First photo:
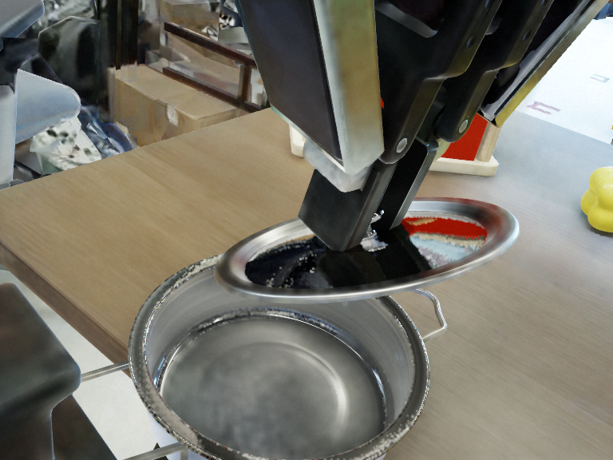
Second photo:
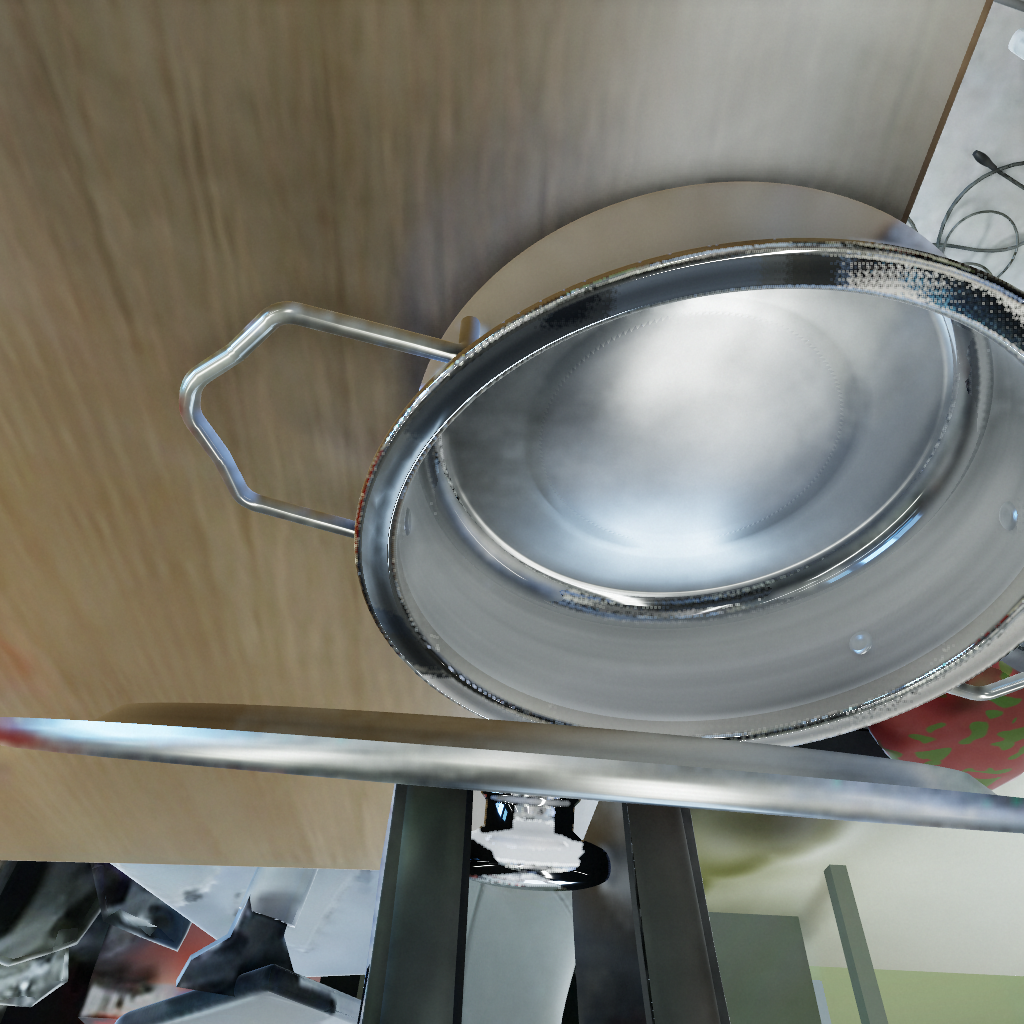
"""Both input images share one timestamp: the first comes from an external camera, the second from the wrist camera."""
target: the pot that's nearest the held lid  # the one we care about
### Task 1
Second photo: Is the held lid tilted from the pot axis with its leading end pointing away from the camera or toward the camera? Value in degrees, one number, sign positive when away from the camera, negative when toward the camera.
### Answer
-26
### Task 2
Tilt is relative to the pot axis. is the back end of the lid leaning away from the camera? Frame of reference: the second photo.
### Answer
yes
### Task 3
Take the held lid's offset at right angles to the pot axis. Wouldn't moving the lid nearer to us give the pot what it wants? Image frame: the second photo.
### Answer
No
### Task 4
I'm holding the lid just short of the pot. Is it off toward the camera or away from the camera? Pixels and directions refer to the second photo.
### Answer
It's off toward the camera.
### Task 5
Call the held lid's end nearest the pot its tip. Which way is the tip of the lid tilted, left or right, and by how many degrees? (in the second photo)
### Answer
Right, 8 degrees
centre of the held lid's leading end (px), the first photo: [362, 246]
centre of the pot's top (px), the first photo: [284, 337]
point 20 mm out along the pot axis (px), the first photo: [292, 292]
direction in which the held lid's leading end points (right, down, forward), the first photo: [0.18, 0.95, 0.25]
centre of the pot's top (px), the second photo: [717, 583]
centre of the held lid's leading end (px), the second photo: [533, 747]
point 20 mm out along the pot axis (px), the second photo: [744, 711]
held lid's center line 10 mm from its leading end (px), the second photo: [526, 849]
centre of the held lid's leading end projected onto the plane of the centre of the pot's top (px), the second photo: [533, 540]
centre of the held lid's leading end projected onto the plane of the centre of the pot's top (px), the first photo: [345, 312]
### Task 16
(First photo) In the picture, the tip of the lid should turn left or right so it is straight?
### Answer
left
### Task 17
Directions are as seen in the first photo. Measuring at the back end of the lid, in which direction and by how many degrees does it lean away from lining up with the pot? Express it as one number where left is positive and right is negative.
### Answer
+22°
